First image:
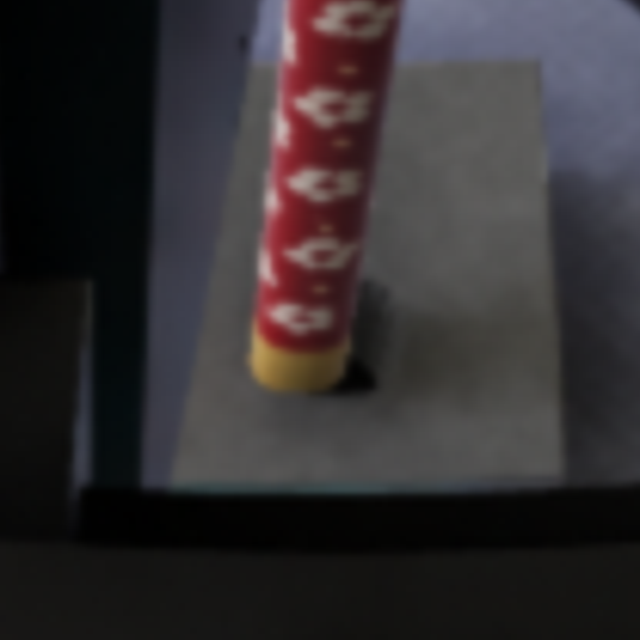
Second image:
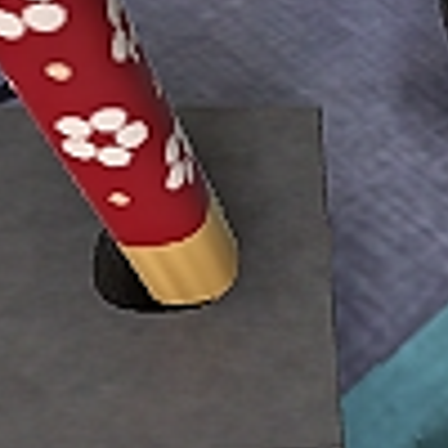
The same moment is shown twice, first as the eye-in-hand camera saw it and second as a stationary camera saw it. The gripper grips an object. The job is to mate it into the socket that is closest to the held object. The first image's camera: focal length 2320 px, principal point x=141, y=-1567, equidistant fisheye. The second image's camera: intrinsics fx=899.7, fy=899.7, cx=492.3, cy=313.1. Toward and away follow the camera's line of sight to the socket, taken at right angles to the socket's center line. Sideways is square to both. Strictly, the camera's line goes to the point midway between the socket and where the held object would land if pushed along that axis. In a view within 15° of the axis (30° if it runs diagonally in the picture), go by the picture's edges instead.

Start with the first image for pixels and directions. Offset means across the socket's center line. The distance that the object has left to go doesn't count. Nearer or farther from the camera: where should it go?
farther
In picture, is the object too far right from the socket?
No
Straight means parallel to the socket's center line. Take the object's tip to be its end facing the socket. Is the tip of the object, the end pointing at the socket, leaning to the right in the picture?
Yes
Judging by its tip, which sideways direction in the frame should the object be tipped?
Left
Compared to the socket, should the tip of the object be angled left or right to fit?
Left.
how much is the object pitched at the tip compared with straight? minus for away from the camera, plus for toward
+11°
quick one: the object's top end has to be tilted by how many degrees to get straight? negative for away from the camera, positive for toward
+11°
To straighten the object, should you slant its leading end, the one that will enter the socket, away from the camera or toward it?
away
